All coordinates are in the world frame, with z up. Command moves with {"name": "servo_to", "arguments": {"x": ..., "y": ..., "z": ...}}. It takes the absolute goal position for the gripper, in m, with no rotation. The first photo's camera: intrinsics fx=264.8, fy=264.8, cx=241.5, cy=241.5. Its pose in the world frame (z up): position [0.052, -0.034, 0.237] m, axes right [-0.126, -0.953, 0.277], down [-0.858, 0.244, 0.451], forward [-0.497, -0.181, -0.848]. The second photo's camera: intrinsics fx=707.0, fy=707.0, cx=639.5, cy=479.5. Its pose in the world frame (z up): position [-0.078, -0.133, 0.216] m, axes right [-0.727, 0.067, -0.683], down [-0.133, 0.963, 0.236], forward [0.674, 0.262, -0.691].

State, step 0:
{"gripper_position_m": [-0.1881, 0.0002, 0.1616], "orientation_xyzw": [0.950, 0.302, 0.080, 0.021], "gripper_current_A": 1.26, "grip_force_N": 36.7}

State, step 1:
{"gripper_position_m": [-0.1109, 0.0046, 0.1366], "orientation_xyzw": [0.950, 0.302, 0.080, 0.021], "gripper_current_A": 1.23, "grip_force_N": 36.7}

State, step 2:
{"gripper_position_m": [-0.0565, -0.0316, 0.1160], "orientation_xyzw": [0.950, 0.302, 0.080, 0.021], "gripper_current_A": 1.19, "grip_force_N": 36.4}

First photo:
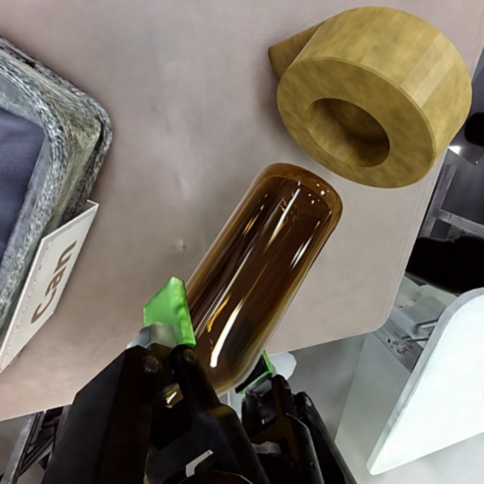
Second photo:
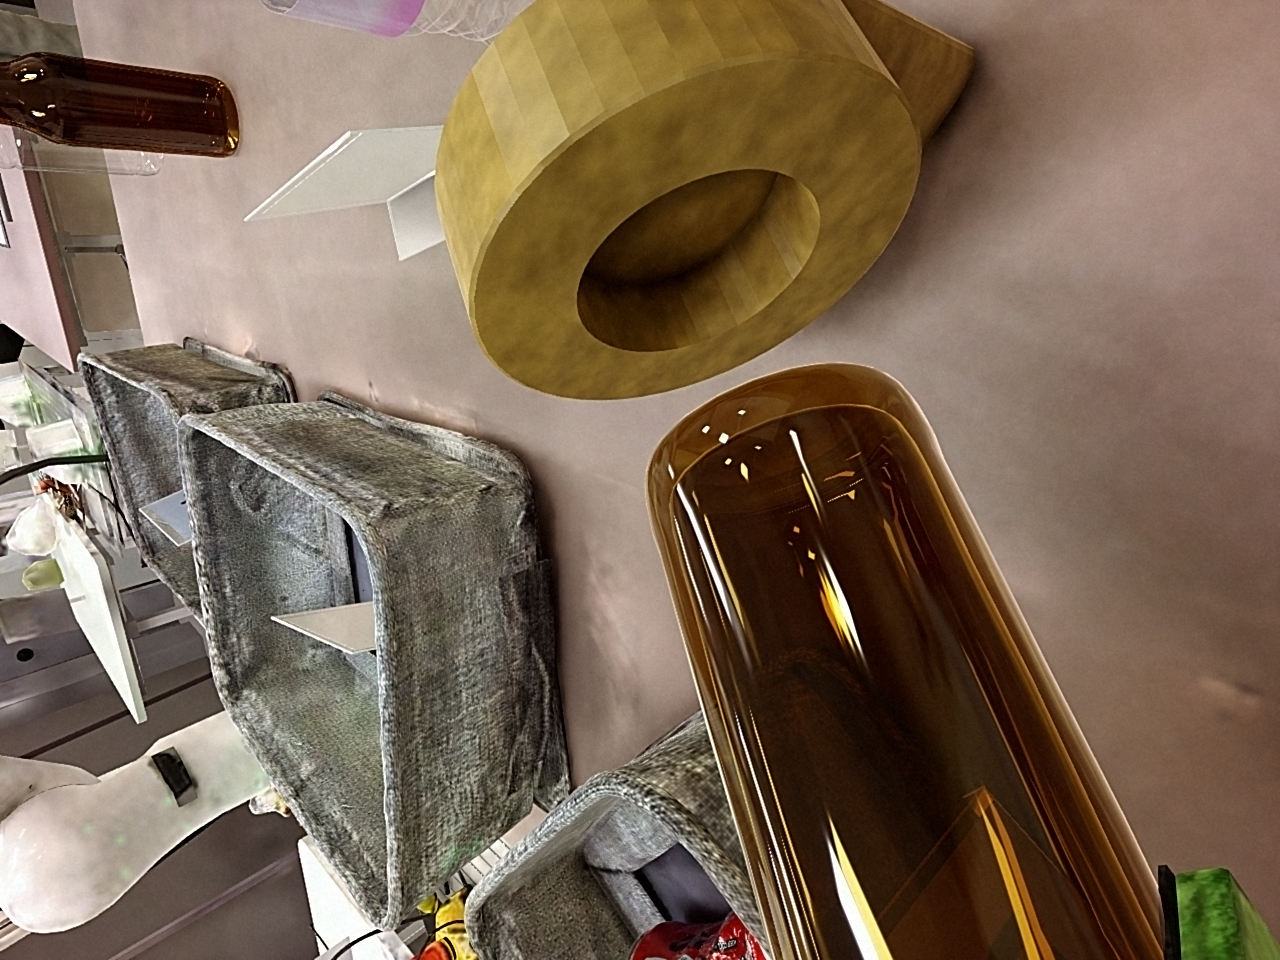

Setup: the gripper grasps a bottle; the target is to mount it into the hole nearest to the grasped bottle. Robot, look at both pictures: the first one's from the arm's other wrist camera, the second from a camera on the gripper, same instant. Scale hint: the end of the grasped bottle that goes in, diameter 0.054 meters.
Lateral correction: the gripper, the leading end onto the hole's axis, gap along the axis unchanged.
{"name": "servo_to", "arguments": {"x": -0.0571, "y": -0.0320, "z": 0.1158}}
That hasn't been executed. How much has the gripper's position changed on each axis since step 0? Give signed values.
[0.1316, -0.0318, -0.0456]
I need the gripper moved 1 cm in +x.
{"name": "servo_to", "arguments": {"x": -0.0465, "y": -0.0316, "z": 0.1160}}
